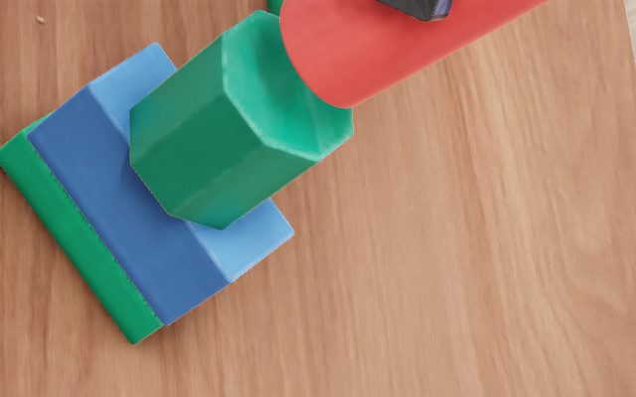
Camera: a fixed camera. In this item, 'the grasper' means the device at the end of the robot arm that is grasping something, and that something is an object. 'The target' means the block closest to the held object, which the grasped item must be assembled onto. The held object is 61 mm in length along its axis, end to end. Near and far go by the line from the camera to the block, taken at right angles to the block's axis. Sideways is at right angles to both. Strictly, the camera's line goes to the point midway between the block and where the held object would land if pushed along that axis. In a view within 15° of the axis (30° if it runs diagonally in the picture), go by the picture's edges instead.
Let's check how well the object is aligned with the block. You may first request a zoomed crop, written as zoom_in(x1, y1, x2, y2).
zoom_in(140, 0, 410, 270)
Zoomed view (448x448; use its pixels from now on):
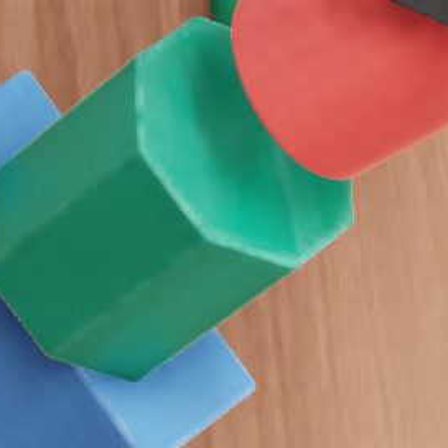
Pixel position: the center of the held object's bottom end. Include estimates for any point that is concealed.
(301, 83)
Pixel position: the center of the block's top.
(248, 138)
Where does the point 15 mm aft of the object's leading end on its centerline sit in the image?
(383, 36)
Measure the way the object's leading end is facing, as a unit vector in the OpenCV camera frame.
[-0.75, 0.39, 0.54]
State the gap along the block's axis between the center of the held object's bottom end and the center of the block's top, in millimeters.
14.3
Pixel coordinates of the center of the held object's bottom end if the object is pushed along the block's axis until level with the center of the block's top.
(240, 131)
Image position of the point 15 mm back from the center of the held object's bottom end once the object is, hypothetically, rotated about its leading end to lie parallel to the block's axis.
(367, 31)
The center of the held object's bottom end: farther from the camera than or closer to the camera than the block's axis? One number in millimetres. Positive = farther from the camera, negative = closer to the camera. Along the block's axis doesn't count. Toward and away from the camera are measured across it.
-0.4
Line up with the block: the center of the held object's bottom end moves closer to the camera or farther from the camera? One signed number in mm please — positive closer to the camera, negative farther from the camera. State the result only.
-0.4
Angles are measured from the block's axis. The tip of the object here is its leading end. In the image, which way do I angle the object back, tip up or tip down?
Tip down
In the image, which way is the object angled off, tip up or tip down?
Tip up
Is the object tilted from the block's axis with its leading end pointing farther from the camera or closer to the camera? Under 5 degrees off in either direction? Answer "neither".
closer
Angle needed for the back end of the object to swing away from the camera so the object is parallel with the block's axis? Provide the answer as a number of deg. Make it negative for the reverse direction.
-9
